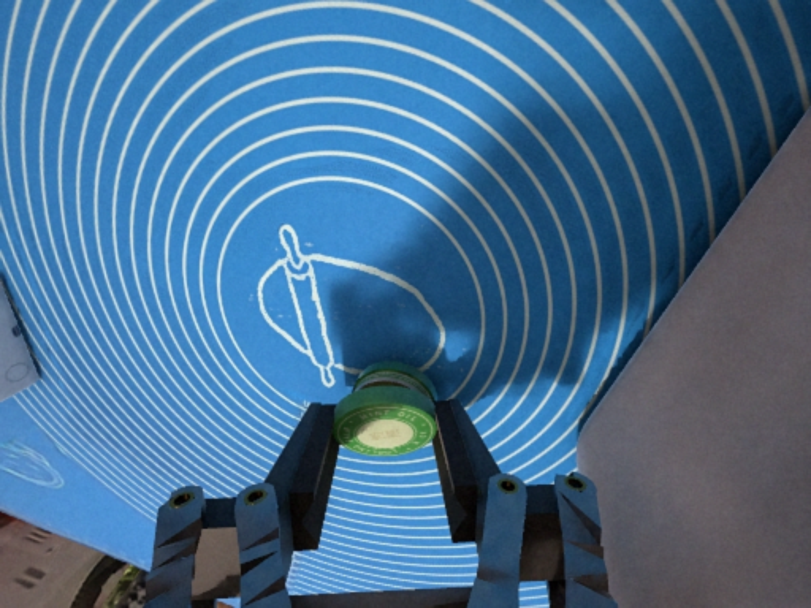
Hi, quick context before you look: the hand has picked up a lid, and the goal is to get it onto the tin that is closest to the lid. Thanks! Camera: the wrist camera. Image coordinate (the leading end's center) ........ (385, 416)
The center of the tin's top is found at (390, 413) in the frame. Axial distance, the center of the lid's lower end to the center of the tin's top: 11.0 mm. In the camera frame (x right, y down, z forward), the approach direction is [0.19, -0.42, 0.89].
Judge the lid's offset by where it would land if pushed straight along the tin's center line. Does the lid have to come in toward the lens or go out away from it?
out
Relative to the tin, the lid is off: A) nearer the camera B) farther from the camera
A
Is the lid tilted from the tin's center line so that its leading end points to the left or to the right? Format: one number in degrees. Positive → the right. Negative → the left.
-17
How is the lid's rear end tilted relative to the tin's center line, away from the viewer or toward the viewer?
Away
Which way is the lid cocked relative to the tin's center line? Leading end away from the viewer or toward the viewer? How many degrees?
Toward, 13°
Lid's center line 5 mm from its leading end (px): (385, 426)
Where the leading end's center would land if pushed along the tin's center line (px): (390, 400)
